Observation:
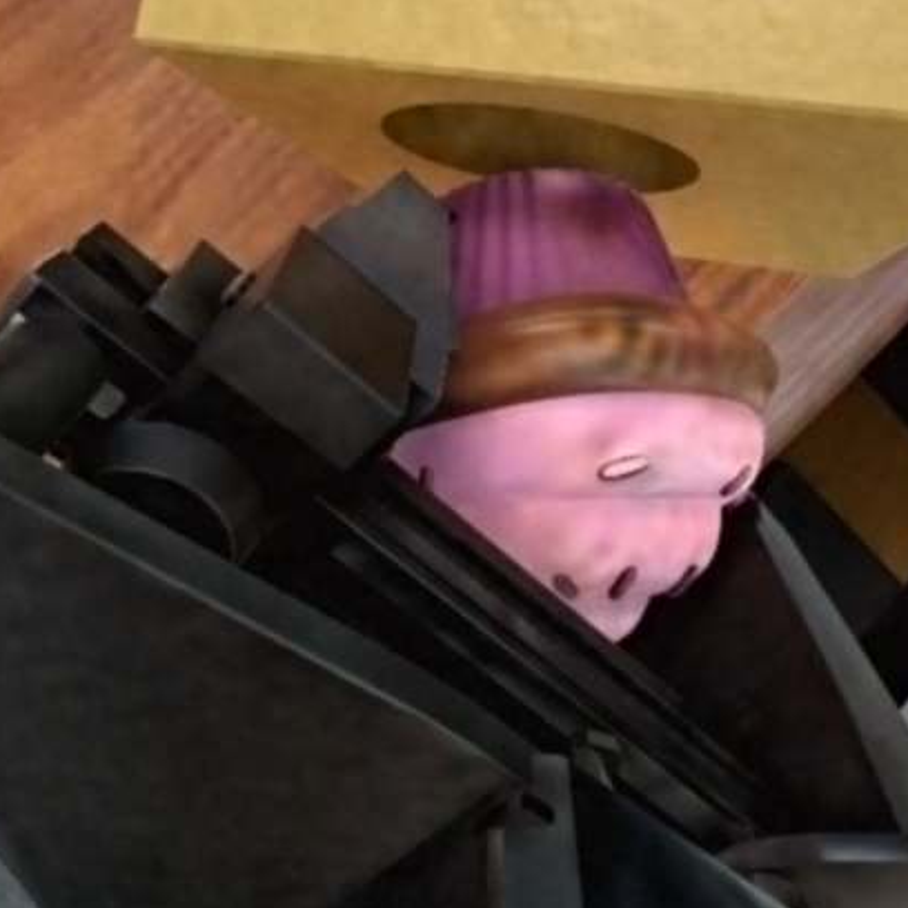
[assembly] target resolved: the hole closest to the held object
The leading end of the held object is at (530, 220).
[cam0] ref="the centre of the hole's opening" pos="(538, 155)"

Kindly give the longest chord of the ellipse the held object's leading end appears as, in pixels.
238 px
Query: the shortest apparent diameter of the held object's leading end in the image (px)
102 px
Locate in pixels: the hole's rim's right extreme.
(697, 180)
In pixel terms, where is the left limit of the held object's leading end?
(411, 226)
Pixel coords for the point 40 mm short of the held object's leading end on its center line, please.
(560, 535)
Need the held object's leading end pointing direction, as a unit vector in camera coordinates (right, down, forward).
[-0.08, -0.93, 0.37]
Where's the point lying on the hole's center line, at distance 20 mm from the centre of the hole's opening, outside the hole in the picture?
(513, 313)
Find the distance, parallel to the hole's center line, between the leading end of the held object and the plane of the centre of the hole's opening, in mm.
7.2 mm
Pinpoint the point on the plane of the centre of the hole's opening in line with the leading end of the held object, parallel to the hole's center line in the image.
(538, 167)
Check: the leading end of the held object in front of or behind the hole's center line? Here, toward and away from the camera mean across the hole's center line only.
behind
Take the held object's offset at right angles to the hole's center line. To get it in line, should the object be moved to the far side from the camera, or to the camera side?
To the camera side, 6.6 mm.
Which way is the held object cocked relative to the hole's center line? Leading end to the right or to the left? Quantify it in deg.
left, 13 degrees
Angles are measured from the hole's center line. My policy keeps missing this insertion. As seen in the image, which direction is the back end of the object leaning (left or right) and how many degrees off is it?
Right, 13 degrees
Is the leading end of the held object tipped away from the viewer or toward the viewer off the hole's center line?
away
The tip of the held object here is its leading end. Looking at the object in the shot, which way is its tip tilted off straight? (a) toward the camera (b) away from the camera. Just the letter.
b
